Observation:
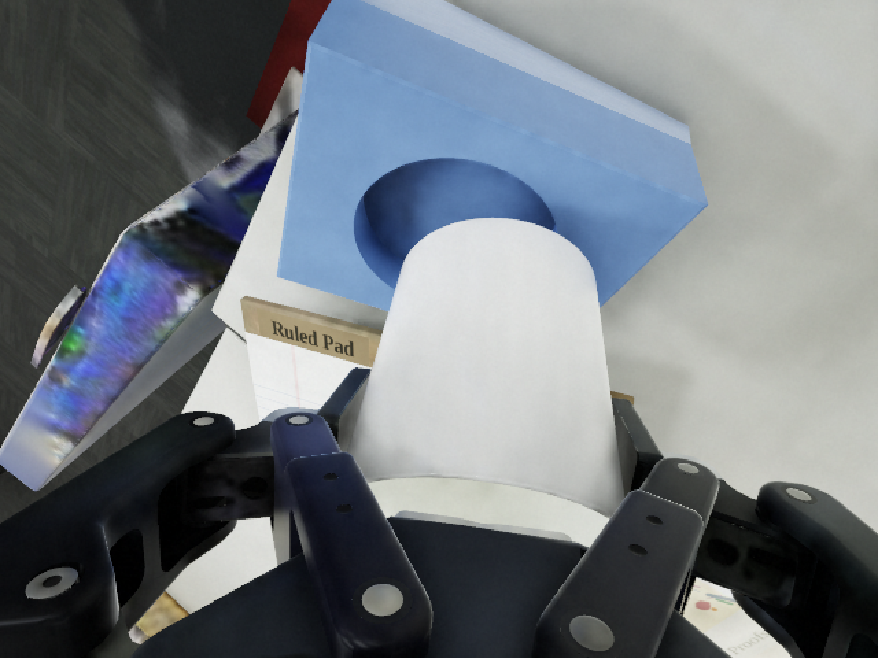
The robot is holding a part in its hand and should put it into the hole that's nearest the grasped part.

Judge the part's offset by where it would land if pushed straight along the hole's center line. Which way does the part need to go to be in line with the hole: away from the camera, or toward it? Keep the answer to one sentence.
It needs to go toward the camera.
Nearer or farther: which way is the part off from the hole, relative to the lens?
Farther
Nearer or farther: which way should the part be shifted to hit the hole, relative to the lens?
Nearer
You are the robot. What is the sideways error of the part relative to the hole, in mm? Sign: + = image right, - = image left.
+15.8 mm
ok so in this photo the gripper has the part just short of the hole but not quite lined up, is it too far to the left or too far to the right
too far to the right
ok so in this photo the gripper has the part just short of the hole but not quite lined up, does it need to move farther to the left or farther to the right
farther to the left
